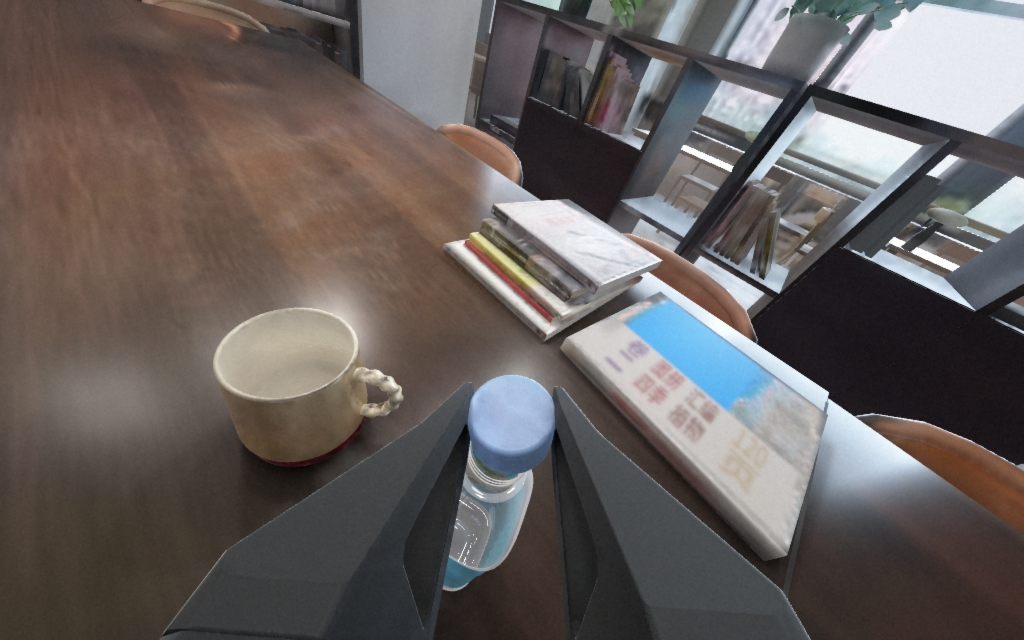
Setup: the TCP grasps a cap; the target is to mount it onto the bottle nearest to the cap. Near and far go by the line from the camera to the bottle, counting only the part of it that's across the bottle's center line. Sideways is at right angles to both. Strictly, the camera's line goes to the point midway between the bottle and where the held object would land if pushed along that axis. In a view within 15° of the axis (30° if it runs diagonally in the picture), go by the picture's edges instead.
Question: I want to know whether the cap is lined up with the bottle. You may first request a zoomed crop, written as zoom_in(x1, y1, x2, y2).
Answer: zoom_in(440, 340, 610, 510)
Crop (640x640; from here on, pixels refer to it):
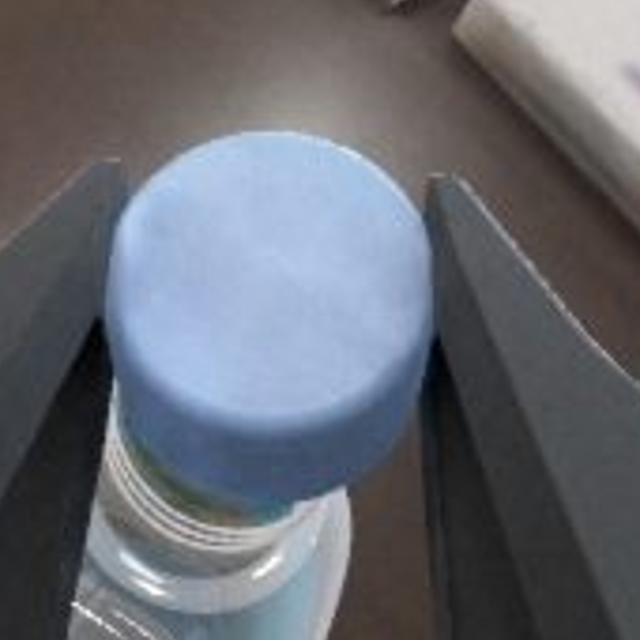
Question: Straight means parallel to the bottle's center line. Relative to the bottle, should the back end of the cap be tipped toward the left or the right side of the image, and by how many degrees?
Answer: Toward the right side, 13 degrees
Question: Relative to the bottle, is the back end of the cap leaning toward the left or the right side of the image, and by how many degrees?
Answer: Toward the left side, 13 degrees
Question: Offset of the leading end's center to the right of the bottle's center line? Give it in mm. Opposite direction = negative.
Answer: 0
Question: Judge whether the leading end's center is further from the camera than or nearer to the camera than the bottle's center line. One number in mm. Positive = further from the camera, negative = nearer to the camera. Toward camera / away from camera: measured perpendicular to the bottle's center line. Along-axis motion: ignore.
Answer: -1
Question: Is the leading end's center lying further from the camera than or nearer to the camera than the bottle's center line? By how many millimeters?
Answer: nearer, 1 mm
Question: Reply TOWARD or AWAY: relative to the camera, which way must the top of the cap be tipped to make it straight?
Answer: AWAY
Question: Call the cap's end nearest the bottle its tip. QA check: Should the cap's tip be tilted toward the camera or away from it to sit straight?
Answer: The tip should be tilted 9° toward the camera.
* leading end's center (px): (269, 343)
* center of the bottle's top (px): (234, 396)
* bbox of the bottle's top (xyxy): [109, 281, 352, 530]
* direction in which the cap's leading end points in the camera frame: [-0.01, 0.71, 0.70]
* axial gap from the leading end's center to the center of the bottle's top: 13 mm
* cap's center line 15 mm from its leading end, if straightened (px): (314, 266)
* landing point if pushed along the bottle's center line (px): (235, 401)
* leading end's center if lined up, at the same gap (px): (268, 337)
